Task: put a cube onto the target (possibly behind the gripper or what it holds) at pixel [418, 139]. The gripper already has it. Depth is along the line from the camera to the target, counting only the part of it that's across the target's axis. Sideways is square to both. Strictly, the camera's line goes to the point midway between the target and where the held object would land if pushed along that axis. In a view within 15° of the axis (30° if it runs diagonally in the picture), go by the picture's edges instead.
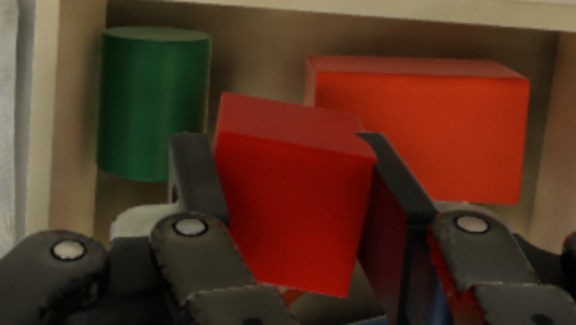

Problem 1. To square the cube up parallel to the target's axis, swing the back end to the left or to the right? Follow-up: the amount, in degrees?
Right, 2 degrees

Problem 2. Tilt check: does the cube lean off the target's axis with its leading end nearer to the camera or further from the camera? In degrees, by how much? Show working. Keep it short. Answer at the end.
If it were straight, the cube would be seen about 16° from end-on
It's seen about 21° from end-on
Its back end leans 21 - 16 = 5° further from the camera, so its leading end points nearer to the camera
Answer: Nearer, 5 degrees

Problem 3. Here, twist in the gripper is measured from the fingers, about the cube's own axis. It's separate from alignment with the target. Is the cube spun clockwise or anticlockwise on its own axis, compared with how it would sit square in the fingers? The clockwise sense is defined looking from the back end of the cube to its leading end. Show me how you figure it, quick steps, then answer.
Across its leading end, its midline runs from [211, 151] to [344, 175]
Square in the fingers, that would run from [210, 160] to [345, 166]
So it's rolled about 8° clockwise
Answer: Clockwise

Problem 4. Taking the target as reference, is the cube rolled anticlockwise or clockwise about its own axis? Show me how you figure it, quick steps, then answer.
Across its leading end, its midline runs from [211, 151] to [344, 175]
Matched to the target, that would run from [210, 160] to [345, 166]
So it's rolled about 8° clockwise
Answer: Clockwise

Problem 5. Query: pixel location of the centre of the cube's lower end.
[277, 163]

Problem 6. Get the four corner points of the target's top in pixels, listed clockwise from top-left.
[315, 72], [532, 80], [520, 206], [309, 196]

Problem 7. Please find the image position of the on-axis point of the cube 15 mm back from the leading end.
[280, 189]

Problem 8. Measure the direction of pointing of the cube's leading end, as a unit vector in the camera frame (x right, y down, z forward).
[0.11, -0.24, 0.97]

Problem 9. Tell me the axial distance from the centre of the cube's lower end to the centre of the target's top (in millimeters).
9.7 mm

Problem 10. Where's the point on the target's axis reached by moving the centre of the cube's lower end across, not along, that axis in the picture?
[427, 150]

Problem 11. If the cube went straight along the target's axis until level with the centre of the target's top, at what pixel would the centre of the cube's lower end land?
[275, 151]
